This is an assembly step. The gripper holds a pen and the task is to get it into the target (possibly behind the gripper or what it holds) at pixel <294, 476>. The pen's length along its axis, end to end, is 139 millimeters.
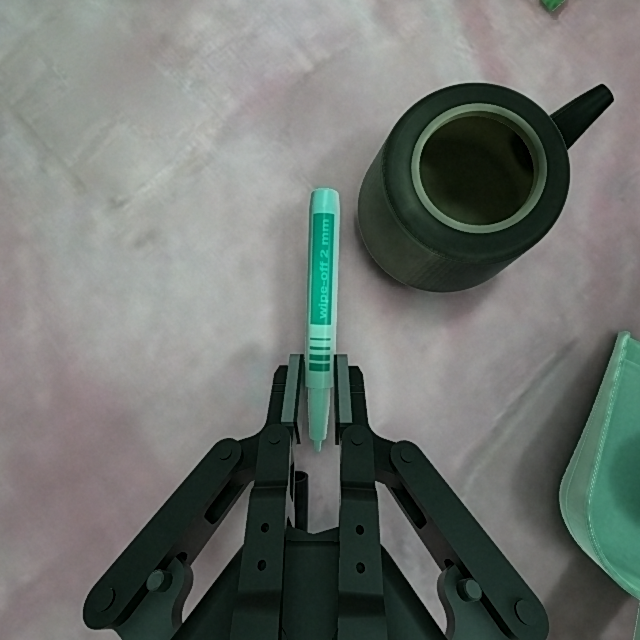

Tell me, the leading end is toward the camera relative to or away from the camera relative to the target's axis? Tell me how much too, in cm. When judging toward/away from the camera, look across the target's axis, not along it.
toward, 1.2 cm
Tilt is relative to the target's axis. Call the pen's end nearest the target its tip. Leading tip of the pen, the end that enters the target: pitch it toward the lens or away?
Toward the lens
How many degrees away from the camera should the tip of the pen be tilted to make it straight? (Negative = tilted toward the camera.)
-6.0°
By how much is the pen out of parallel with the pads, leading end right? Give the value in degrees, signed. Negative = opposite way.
-1.9
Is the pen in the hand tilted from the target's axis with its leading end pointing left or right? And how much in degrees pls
left, 2.7°
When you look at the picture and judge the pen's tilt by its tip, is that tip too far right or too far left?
The tip is too far left.
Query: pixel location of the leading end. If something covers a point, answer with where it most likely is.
(317, 451)
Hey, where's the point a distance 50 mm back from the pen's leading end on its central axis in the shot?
(320, 360)
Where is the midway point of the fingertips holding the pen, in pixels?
(319, 376)
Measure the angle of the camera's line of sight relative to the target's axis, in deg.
66.0°
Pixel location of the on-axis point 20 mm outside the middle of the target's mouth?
(294, 441)
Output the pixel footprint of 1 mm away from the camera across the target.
0.8
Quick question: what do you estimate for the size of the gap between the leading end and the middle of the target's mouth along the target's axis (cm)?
1.8 cm
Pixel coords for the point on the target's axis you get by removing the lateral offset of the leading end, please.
(294, 444)
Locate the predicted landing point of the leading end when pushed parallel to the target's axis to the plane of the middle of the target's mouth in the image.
(318, 485)
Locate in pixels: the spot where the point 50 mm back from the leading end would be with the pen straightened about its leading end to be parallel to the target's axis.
(315, 359)
